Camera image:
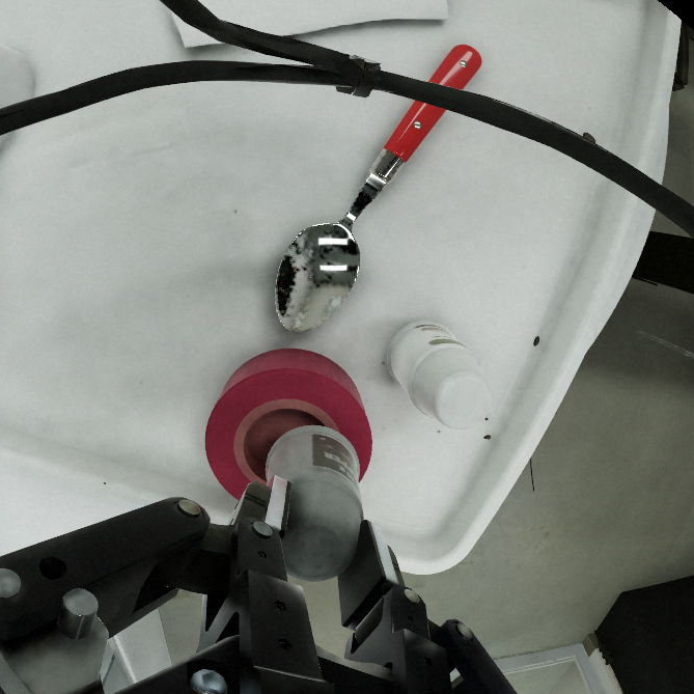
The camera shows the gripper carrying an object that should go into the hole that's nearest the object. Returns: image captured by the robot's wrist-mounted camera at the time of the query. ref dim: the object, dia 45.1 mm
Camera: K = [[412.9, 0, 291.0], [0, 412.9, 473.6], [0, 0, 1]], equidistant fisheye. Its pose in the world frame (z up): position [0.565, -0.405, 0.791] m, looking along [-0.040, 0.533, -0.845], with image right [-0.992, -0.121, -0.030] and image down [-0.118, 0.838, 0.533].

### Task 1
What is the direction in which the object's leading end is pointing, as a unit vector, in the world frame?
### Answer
[-0.03, 0.17, -0.98]

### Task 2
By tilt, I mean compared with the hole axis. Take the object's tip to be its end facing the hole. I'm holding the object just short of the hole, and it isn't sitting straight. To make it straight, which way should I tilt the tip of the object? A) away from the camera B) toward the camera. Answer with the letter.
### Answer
B

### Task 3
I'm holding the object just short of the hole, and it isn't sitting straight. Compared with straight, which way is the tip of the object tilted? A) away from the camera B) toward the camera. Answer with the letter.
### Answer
A

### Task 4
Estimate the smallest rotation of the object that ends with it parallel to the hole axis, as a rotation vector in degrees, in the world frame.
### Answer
[-10, -2, 0]

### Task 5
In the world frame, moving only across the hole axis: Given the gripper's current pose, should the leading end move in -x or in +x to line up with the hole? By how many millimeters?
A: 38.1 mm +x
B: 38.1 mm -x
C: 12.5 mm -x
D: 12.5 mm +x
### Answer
D

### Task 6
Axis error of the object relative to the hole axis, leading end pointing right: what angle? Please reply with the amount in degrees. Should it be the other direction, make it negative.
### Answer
+0.8

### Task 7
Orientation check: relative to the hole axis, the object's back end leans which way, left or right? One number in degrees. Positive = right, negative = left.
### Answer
-0.8

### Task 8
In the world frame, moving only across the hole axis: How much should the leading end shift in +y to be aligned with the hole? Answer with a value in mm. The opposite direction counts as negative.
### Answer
-0.1

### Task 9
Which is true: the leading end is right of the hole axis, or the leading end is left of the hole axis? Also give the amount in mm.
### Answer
12.4 mm right

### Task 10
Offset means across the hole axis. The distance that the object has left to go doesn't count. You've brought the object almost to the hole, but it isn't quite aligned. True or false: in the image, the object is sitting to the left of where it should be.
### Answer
False
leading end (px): (312, 469)
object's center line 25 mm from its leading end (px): (312, 491)
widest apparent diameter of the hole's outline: 90 px
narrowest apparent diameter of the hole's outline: 78 px
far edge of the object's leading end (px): (310, 511)
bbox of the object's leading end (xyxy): [265, 424, 358, 511]
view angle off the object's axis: 21.6°
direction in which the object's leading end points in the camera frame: [0.04, -0.38, 0.93]
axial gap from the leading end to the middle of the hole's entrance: 16.5 mm
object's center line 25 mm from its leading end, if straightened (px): (313, 500)
